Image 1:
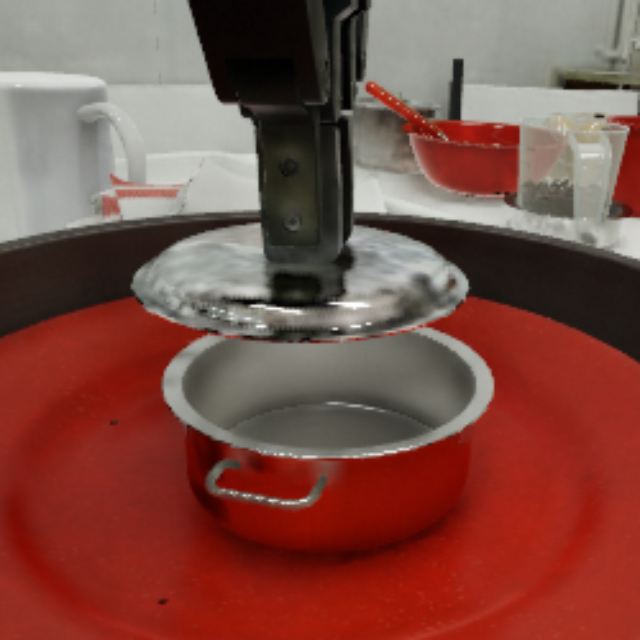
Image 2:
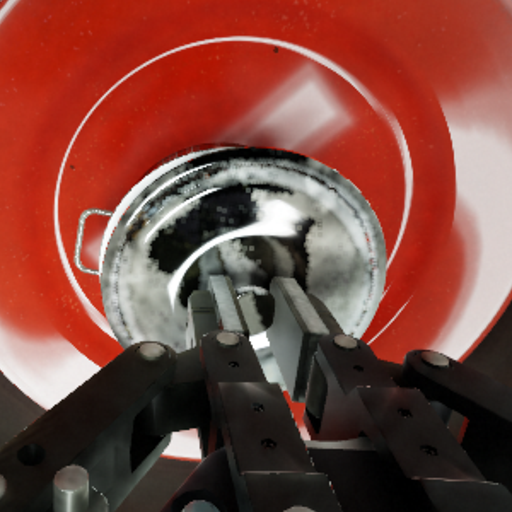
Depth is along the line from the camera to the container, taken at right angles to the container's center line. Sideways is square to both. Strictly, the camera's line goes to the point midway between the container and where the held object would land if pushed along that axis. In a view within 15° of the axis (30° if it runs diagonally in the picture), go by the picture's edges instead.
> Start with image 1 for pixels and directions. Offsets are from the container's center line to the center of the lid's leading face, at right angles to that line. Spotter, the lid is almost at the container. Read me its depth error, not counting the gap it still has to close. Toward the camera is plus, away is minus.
-3.3 mm
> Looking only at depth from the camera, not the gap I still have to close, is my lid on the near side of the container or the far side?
It's on the far side.
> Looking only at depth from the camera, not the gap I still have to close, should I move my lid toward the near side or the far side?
Toward the near side.
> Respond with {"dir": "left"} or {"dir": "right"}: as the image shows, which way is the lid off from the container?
{"dir": "left"}
